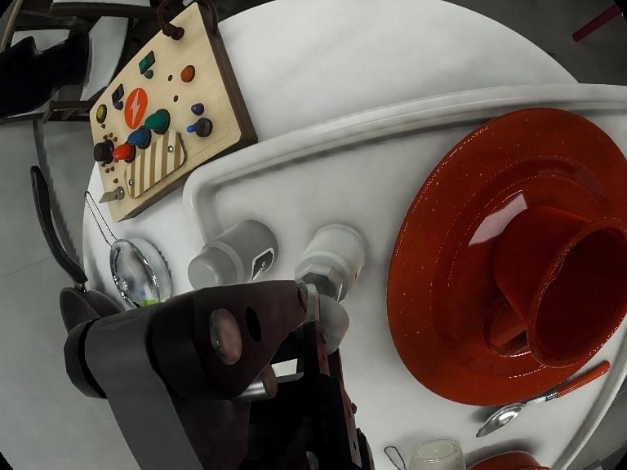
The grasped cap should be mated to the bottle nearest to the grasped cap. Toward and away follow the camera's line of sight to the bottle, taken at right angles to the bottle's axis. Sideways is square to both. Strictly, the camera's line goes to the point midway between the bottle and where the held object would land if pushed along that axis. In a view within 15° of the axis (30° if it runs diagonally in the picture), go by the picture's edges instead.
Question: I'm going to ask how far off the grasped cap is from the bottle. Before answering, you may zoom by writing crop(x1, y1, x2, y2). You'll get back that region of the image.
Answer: crop(250, 250, 370, 370)
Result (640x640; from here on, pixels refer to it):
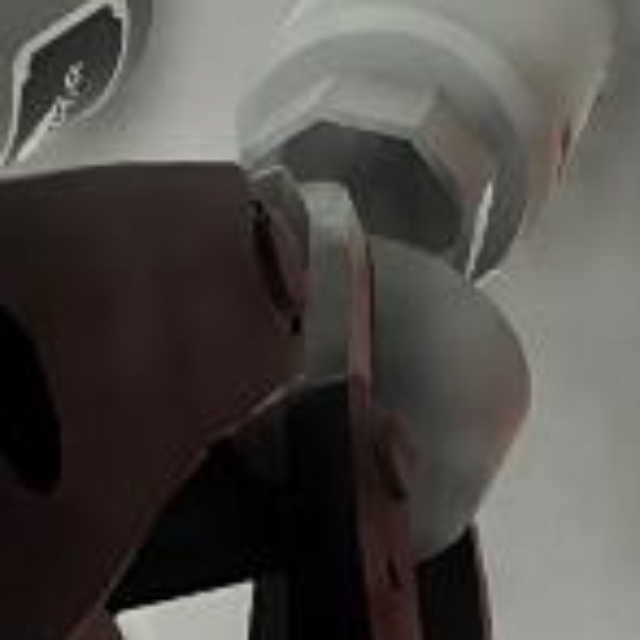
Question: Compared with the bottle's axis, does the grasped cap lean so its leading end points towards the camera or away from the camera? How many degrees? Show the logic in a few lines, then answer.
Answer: Leading end at [366, 370]
10 mm back along its center line: [334, 436]
If it were straight, that would be at [338, 428]
The difference has a component of 8.7 px away from the camera
At about 8.4 px/mm, that's 8.7 / 8.4 = 1.0 mm
Its rear end leans asin(1.0 / 10) = 6° that way, so its leading end points towards the camera
So: 6° towards
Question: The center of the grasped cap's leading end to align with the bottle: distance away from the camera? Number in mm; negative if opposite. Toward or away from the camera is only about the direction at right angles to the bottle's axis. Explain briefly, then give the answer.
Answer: Leading end at [366, 370], bottle at [350, 225]
Gap along the axis ≈ 9.6 mm
Pushed straight on, it lands at [389, 320]
Its miss has a component of 66.3 px away from the camera
Scale that way ≈ 8.26 px/mm
Offset = 66.3 / 8.26 = 8.0 mm
So: -8.0
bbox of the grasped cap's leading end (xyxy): [210, 231, 529, 491]
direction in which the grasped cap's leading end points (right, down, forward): [0.30, -0.35, 0.89]
